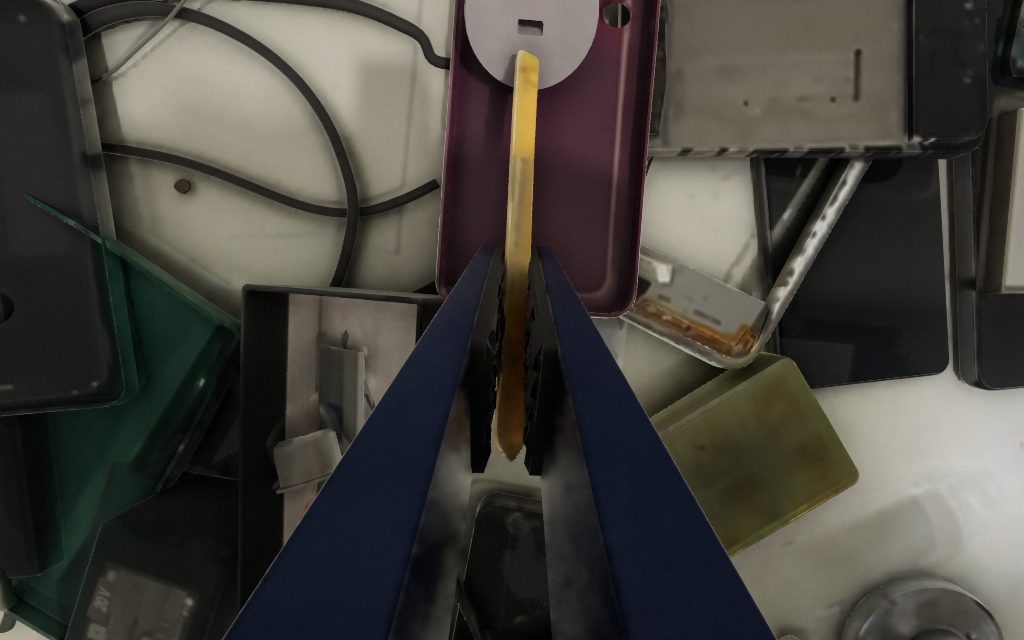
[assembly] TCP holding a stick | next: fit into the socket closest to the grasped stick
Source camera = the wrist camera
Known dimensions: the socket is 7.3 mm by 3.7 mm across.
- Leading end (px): (527, 56)
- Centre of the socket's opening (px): (530, 27)
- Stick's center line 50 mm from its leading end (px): (519, 211)
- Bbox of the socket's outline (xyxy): [517, 18, 544, 36]
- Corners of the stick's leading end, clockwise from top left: (518, 47), (539, 56), (535, 65), (515, 57)
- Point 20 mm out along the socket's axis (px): (526, 84)
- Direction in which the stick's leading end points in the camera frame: [0.05, -0.98, 0.20]
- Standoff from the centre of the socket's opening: 4.7 mm
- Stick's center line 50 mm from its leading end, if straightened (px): (515, 208)
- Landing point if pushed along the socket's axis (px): (528, 44)

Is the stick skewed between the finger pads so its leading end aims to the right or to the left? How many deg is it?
Right, 0.2°

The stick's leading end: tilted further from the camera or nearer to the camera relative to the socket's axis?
Nearer

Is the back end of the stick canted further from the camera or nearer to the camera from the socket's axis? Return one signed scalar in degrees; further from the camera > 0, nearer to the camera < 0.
1.6

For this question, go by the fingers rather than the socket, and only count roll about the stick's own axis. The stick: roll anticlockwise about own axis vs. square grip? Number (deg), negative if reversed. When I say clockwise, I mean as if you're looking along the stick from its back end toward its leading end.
-18.5

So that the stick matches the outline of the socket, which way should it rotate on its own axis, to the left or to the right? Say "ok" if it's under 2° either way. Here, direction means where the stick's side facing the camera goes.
Left

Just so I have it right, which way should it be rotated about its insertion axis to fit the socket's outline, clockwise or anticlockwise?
Anticlockwise

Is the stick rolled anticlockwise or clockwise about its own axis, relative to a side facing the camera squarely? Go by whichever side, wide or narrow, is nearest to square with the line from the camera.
Clockwise

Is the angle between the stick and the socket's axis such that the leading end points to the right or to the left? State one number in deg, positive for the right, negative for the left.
-1.0

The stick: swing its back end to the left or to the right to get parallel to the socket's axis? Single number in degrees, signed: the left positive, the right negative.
1.0

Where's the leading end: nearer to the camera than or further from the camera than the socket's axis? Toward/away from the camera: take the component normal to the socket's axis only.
Further
